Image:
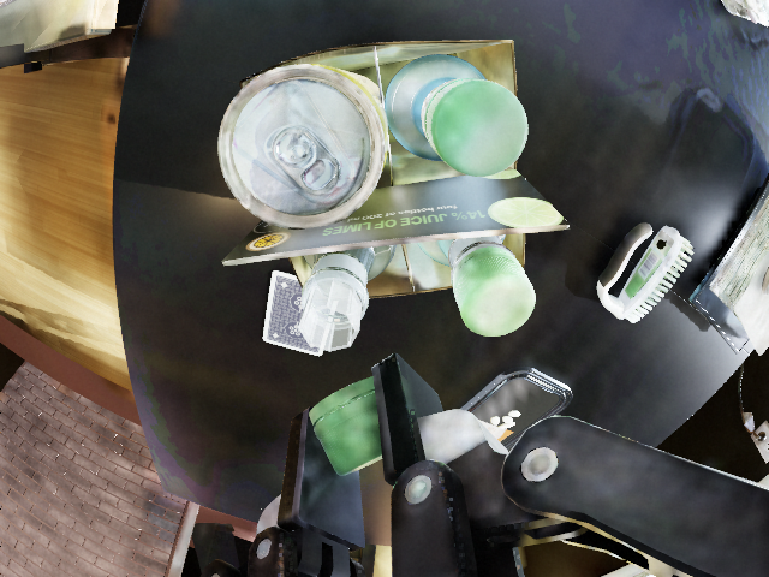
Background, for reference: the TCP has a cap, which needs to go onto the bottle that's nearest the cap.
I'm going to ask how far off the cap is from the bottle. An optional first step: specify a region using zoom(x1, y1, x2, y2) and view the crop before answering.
zoom(240, 230, 500, 490)
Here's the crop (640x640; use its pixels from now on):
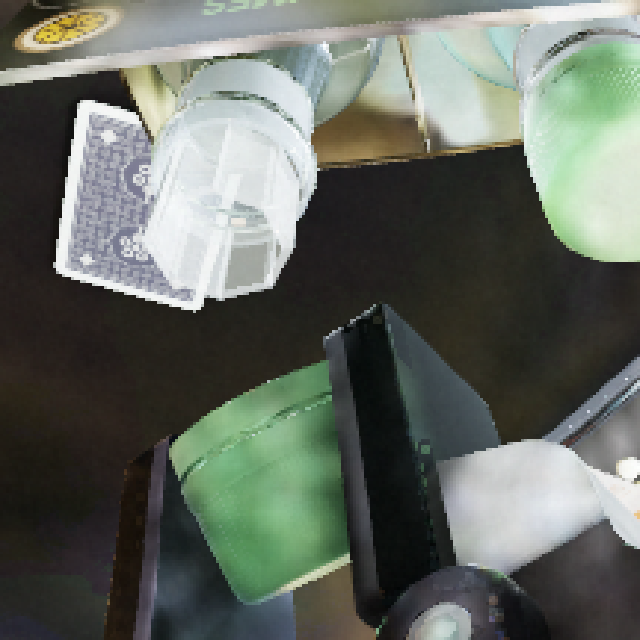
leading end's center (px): (271, 411)
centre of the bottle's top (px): (217, 244)
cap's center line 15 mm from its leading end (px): (333, 529)
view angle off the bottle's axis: 41 degrees
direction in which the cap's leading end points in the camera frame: [-0.46, -0.77, 0.44]
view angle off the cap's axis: 77 degrees
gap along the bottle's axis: 28 mm
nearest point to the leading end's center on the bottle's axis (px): (185, 404)
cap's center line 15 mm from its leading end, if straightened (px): (260, 524)
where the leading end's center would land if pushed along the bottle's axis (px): (287, 249)
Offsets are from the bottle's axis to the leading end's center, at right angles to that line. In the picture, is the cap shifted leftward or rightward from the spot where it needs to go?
It's shifted rightward.
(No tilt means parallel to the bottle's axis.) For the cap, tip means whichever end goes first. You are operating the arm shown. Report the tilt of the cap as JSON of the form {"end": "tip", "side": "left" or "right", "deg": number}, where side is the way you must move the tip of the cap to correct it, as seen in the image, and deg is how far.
{"end": "tip", "side": "right", "deg": 32}
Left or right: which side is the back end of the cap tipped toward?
Right
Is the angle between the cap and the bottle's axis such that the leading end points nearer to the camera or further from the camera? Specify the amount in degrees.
nearer, 21 degrees
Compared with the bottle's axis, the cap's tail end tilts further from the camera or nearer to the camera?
further
